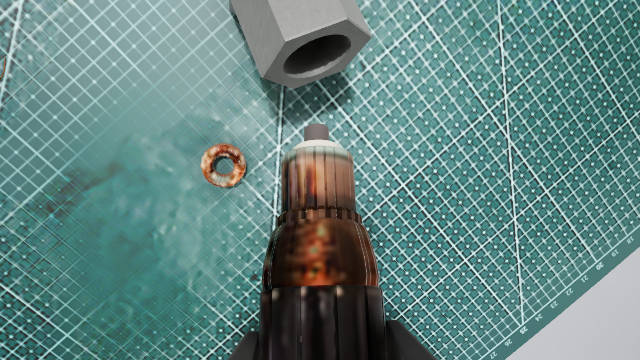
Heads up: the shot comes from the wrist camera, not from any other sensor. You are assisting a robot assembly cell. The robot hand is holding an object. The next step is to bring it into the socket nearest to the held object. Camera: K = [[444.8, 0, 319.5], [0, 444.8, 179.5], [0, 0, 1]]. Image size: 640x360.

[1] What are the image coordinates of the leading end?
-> (316, 127)

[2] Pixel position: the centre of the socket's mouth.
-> (317, 57)

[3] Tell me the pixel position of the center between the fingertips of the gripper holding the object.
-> (322, 345)

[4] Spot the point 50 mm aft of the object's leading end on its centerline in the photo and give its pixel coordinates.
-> (322, 320)

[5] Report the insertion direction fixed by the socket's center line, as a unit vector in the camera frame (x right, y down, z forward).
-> [-0.37, -0.91, 0.20]

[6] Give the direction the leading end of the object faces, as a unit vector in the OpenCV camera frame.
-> [-0.03, -0.95, 0.31]

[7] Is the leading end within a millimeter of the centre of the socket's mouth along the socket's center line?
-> no

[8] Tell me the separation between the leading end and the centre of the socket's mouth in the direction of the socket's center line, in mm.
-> 19.2 mm

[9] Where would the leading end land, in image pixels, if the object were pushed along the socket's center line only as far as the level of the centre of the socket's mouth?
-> (291, 67)

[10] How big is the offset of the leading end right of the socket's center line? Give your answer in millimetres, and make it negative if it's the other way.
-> -7.9

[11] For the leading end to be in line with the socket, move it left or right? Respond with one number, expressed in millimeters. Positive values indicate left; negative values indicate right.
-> -7.9

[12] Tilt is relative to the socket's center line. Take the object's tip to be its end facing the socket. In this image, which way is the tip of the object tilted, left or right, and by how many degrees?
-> Right, 18.5 degrees

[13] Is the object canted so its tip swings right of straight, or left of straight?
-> Right

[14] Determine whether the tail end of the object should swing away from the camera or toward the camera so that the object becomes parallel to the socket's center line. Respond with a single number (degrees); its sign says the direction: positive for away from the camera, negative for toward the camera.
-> +9.2

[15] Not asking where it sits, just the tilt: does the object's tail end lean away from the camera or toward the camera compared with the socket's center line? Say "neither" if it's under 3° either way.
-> toward
